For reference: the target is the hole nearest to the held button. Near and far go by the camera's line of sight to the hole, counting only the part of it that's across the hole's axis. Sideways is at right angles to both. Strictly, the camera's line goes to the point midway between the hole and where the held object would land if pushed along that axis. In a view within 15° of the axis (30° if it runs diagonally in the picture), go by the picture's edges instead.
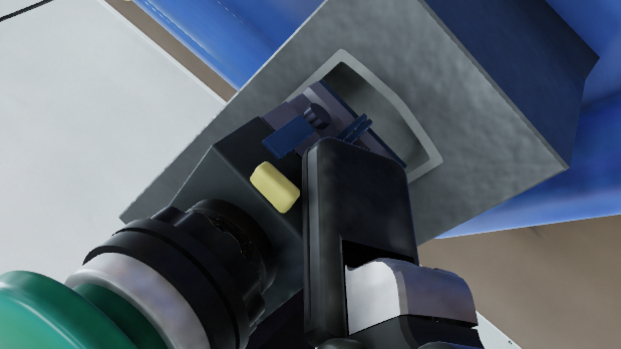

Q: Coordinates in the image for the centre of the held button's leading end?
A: [330, 157]

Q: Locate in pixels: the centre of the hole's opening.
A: [343, 143]

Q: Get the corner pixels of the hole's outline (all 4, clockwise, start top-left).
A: [260, 134], [347, 54], [438, 154], [339, 217]

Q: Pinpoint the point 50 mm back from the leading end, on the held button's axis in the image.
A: [190, 283]

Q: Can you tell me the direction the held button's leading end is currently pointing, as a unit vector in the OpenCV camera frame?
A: [0.46, -0.40, 0.79]

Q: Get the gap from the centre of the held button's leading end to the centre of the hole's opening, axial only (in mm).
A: 13.1 mm

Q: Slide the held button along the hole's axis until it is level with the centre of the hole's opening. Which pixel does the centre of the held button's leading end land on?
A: [351, 131]

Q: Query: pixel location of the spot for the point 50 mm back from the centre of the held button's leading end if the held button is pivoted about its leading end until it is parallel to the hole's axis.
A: [209, 305]

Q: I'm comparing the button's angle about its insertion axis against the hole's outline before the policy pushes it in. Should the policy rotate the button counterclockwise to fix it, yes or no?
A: No.

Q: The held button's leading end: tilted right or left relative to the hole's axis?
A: right

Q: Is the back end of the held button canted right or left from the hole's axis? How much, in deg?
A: left, 6°

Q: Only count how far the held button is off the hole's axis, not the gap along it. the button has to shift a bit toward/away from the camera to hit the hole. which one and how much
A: away, 5.0 mm

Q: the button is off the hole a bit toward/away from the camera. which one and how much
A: toward, 5.0 mm

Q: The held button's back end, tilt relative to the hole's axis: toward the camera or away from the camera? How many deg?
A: toward, 1°

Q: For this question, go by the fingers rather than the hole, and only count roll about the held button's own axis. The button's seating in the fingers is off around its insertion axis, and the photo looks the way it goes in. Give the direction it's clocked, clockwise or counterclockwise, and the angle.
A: counterclockwise, 5°

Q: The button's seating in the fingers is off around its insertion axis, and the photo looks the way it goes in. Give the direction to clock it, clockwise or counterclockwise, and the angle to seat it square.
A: clockwise, 5°
